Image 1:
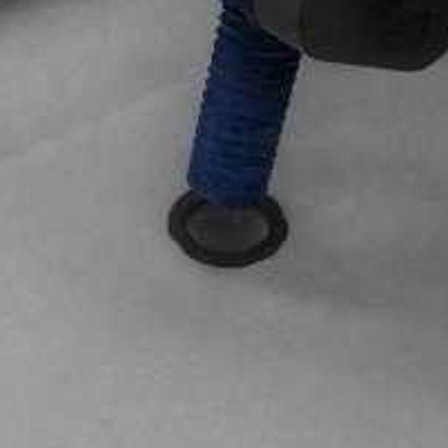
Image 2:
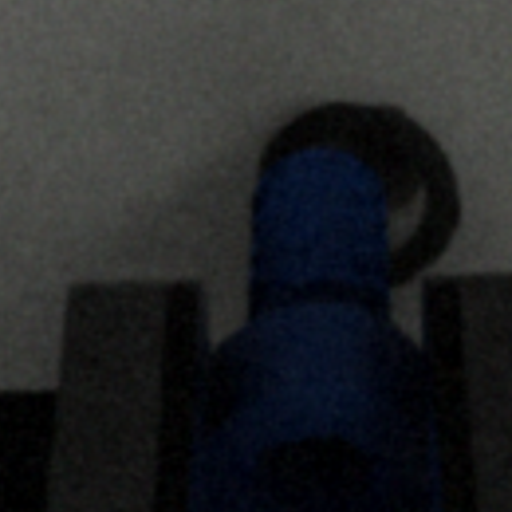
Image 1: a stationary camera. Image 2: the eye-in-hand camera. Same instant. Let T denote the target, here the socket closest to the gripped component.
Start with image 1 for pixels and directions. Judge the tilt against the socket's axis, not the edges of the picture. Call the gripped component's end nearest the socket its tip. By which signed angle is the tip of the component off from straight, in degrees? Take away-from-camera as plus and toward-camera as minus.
-12°
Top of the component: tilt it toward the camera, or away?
Toward
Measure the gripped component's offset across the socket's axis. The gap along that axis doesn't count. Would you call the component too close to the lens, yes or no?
Yes
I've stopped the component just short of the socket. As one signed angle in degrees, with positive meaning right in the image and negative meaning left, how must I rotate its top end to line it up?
-9°
